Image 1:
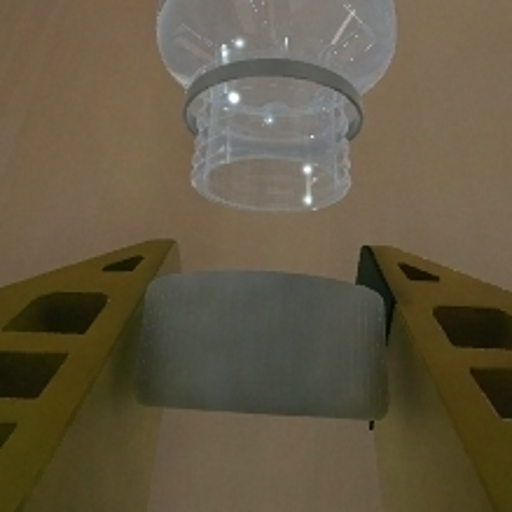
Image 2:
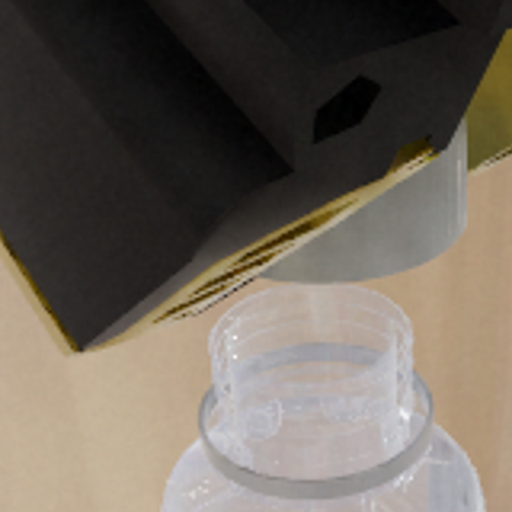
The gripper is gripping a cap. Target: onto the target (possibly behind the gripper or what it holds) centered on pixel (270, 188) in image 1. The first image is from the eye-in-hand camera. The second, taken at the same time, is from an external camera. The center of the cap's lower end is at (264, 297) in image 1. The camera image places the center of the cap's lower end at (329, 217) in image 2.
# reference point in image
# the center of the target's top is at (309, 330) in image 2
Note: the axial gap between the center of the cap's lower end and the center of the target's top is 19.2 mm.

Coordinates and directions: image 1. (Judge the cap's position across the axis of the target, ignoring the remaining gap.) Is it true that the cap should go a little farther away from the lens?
Yes

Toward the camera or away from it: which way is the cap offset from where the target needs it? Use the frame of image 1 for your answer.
Toward

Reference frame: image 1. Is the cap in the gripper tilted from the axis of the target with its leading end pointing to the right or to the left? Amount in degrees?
Right, 1°
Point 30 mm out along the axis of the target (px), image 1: (263, 381)
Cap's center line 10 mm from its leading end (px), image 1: (261, 373)
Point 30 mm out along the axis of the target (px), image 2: (295, 128)
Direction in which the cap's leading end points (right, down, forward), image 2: [0.07, 0.88, 0.48]
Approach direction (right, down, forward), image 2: [0.08, 0.87, 0.48]
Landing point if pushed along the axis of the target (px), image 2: (336, 343)
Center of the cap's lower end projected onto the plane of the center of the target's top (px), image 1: (268, 177)

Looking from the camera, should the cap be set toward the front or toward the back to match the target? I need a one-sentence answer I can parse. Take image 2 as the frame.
It should be set toward the back.
